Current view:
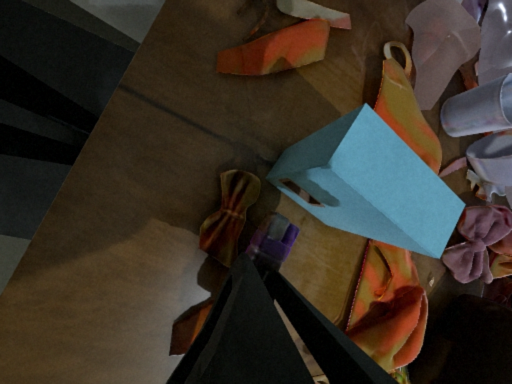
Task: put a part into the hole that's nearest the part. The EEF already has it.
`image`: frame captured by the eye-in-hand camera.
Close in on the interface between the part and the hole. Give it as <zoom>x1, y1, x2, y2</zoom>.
<zoom>210, 140, 360, 290</zoom>
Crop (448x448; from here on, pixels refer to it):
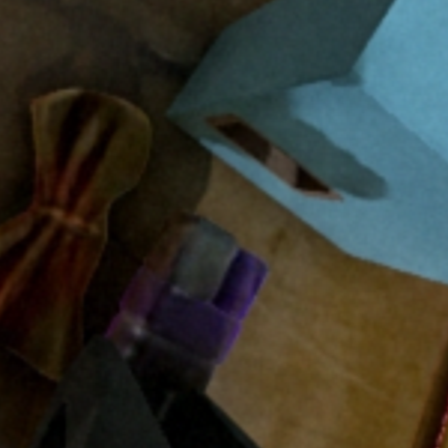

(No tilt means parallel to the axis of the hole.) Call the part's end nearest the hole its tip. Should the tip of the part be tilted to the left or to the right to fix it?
The tip should be tilted to the right.

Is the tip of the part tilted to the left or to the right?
The tip is tilted to the left.

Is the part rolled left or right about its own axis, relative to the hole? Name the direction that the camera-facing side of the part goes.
Right

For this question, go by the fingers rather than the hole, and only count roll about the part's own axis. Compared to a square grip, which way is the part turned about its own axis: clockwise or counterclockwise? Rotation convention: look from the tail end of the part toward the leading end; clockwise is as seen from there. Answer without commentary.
Clockwise

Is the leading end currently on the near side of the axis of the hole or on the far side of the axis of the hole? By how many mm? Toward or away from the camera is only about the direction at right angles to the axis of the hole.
Unclear from this view: somewhere between 1.0 mm to the near side and 9.0 mm to the far side. I'd look again from closer, or from another side.

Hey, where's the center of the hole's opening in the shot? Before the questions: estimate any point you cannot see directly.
[271, 158]

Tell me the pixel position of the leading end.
[223, 231]

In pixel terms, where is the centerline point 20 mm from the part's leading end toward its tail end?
[176, 320]

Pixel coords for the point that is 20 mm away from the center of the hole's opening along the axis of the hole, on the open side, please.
[217, 242]

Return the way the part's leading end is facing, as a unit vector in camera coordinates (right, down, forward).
[0.49, -0.86, 0.14]

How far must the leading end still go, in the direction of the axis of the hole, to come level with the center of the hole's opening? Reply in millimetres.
17.2 mm

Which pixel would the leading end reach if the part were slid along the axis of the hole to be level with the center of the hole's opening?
[268, 162]
